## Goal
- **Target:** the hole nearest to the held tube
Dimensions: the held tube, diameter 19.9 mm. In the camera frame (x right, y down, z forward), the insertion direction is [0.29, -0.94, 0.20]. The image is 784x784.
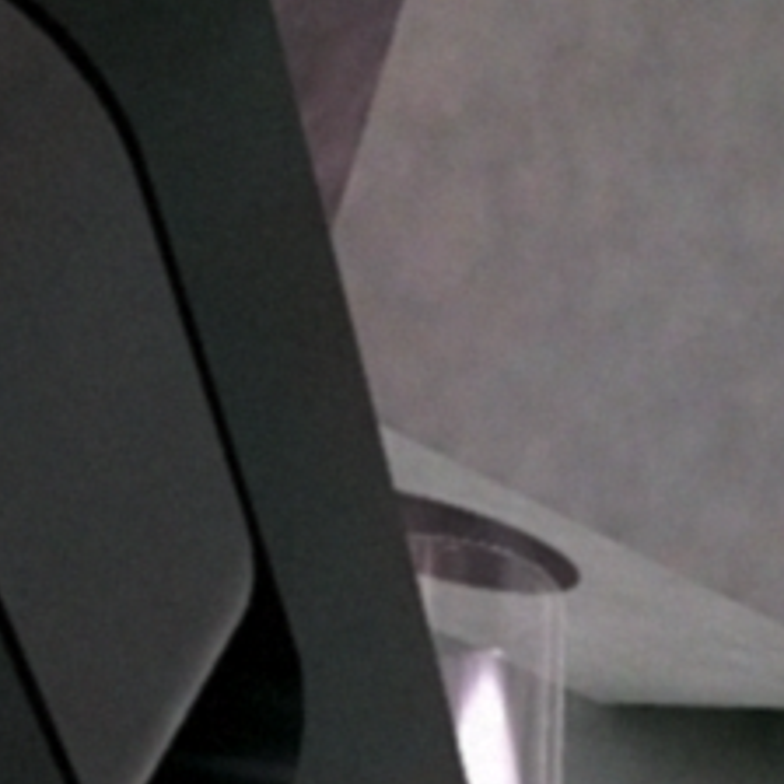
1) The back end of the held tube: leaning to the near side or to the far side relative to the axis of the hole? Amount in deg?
Near side, 12.1°

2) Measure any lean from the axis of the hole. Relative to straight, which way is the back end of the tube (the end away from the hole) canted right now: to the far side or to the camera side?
Camera side

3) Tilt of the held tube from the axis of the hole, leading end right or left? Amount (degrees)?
Left, 11.9°

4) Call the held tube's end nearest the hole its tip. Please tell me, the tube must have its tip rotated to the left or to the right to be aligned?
To the right.

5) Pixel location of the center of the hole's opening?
[431, 540]

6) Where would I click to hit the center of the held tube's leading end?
[417, 596]

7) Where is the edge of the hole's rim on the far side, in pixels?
[421, 574]

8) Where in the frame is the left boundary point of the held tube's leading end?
[272, 582]

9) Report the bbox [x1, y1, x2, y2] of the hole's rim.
[286, 483, 580, 594]

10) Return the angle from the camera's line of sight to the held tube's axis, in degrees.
65.7°

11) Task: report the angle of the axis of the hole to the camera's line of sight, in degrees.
75.7°

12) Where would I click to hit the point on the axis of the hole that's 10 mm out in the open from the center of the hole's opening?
[391, 678]

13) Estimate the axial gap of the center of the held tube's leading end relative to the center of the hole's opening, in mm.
4 mm

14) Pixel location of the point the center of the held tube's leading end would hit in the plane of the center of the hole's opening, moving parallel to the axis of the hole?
[432, 543]
